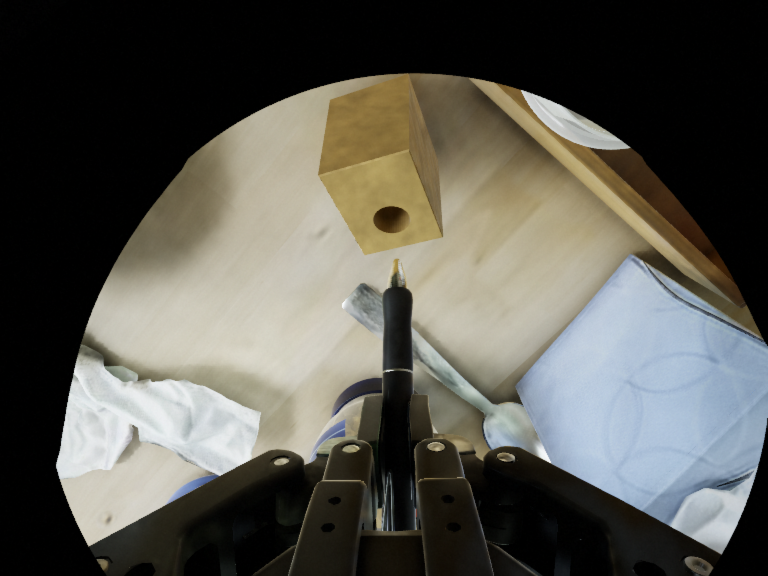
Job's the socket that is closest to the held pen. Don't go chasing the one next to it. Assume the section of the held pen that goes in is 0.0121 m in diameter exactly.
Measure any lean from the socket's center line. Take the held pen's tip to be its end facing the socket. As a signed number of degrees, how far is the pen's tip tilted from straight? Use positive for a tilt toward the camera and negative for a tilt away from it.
+15°
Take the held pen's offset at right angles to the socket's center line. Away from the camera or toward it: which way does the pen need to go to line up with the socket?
toward
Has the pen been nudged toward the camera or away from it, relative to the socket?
Away from it
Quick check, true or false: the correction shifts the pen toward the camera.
True
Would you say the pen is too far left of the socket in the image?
No
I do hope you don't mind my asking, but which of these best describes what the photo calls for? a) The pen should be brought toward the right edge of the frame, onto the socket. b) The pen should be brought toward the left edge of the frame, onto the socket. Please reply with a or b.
b
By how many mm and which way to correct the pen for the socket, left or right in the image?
2 mm left
